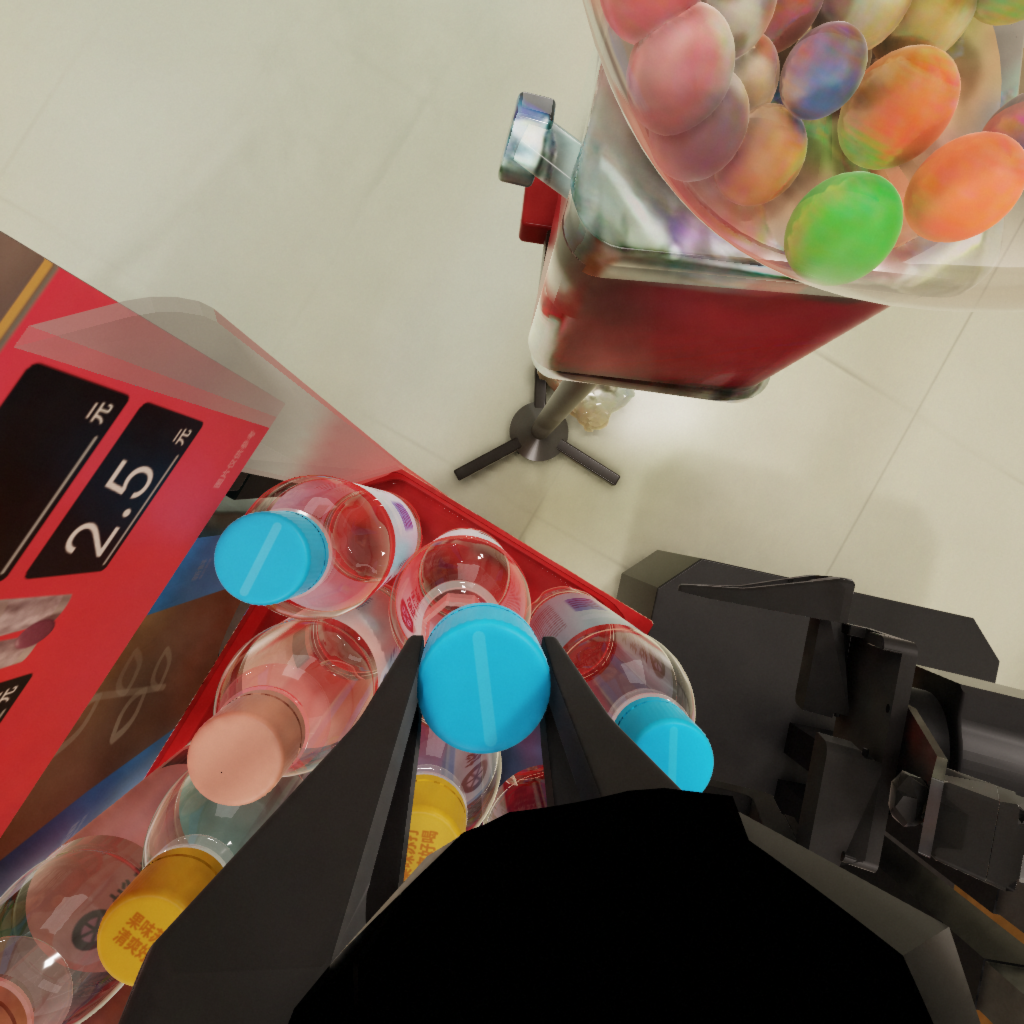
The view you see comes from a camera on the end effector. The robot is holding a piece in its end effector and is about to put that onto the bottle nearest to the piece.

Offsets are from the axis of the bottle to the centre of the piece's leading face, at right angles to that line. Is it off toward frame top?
Yes
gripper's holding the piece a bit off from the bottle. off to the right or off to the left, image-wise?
to the right
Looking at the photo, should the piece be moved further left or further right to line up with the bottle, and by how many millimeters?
Further left, 7.4 mm
